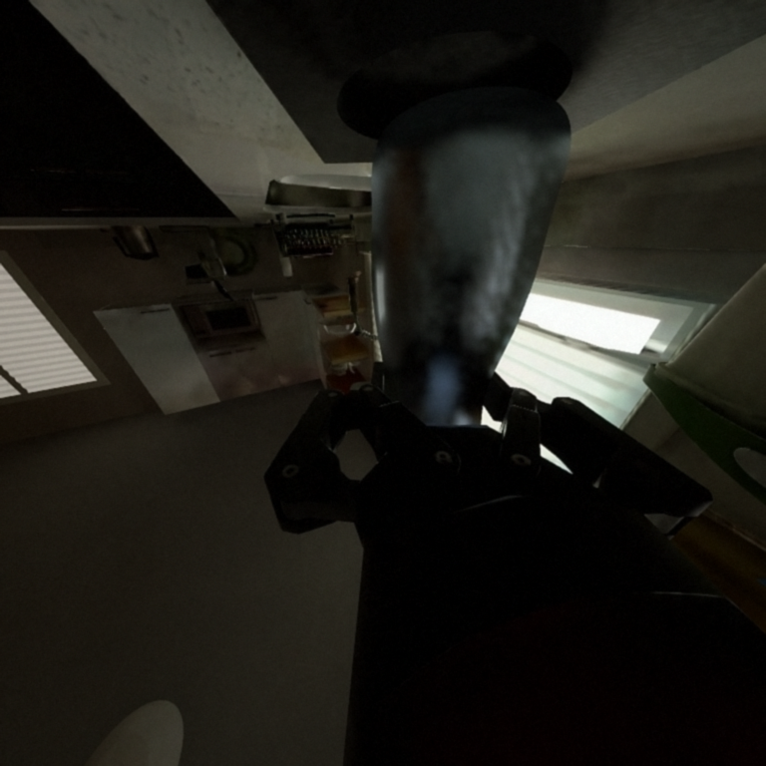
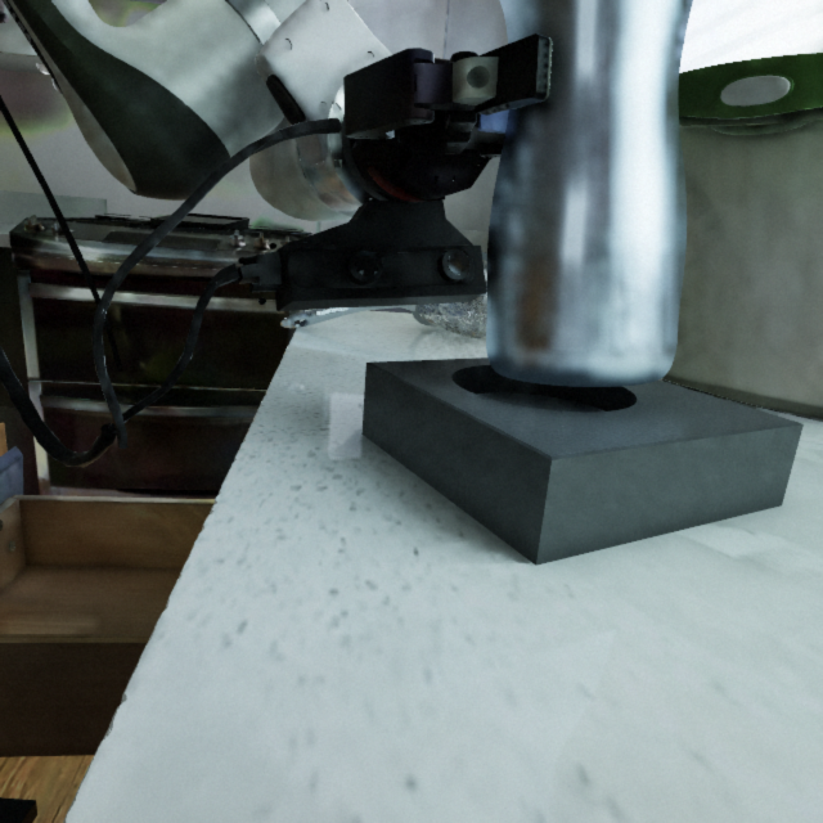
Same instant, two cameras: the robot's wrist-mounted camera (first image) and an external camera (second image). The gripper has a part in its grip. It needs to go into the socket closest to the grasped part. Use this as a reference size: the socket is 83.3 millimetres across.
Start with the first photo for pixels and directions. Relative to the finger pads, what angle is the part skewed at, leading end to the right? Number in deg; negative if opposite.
-1
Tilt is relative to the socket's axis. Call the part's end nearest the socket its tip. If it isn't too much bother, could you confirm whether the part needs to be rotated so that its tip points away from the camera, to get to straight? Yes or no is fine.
No
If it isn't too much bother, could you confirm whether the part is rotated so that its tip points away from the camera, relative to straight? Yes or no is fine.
Yes
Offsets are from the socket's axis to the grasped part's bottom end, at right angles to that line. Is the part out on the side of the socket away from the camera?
Yes
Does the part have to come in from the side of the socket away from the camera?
Yes
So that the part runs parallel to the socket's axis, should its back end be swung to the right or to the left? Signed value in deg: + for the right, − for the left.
1
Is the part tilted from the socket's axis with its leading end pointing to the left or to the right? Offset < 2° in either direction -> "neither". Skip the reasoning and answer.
neither
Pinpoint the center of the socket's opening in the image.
(443, 109)
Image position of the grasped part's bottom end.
(464, 141)
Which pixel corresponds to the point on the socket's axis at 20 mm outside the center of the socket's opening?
(437, 176)
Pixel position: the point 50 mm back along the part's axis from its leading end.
(448, 268)
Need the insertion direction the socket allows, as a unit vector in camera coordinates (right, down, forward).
[-0.02, -0.84, -0.54]
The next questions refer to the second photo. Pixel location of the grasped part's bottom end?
(576, 373)
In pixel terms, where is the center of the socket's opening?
(542, 385)
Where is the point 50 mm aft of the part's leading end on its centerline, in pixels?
(582, 260)
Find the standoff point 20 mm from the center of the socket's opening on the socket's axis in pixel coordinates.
(548, 342)
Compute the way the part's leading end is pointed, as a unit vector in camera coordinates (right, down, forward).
[0.00, 0.97, 0.22]
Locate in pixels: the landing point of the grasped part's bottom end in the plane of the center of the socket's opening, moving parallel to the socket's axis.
(573, 388)
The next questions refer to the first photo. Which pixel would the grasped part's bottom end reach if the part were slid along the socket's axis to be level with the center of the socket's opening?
(467, 117)
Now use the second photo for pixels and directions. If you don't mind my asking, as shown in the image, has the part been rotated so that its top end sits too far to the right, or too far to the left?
Its top end sits 6° too far to the left.
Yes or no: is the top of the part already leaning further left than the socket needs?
yes
